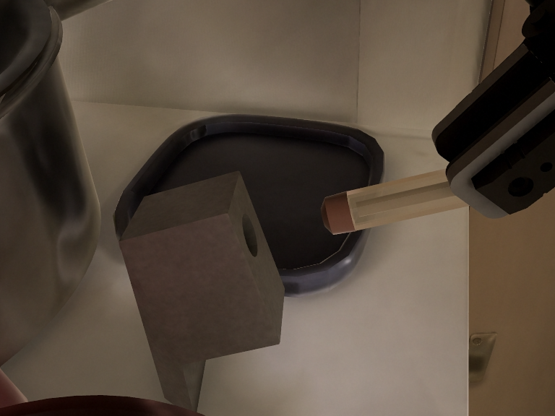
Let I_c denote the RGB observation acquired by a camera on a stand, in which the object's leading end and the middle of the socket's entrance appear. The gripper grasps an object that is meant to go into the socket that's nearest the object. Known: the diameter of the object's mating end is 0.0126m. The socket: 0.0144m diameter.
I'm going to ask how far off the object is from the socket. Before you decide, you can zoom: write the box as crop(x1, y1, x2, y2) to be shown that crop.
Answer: crop(190, 116, 490, 416)
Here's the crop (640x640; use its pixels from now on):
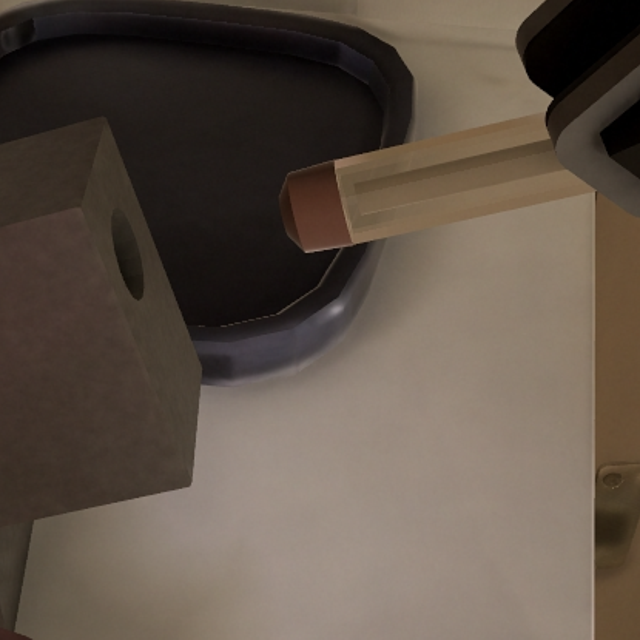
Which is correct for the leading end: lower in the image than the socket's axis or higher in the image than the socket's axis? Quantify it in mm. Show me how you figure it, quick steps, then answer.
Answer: Leading end at (283, 215), socket at (128, 254)
Gap along the axis ≈ 25.0 mm
Pushed straight in, it lands at (123, 256)
Its miss has a component of 1.2 px toward the bottom of the picture
Scale that way ≈ 6.61 px/mm
Offset = 1.2 / 6.61 = 0.2 mm
Answer: Lower, 0.2 mm
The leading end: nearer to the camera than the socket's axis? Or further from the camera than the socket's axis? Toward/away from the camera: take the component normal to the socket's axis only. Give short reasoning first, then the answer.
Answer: Leading end at (283, 215), socket at (128, 254)
Gap along the axis ≈ 25.0 mm
Pushed straight in, it lands at (123, 256)
Its miss has a component of 5.3 px nearer to the camera
Scale that way ≈ 1.67 px/mm
Offset = 5.3 / 1.67 = 3.2 mm
Answer: Nearer
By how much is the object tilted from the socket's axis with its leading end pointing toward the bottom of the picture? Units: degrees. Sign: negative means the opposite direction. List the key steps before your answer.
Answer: Leading end at (283, 215)
30 mm back along its center line: (488, 169)
If it were straight, that would be at (487, 164)
The difference has a component of 5.5 px toward the bottom of the picture
At about 7.04 px/mm, that's 5.5 / 7.04 = 0.8 mm
Its back end leans asin(0.8 / 30) = 2° that way, so its leading end points toward the top of the picture
Answer: -2
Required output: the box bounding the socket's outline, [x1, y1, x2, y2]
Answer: [111, 208, 144, 299]
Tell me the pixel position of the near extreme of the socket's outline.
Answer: (115, 257)
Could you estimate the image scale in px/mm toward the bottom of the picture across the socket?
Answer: 6.6
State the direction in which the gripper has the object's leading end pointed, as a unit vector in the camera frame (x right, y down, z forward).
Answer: [-0.96, 0.22, 0.17]
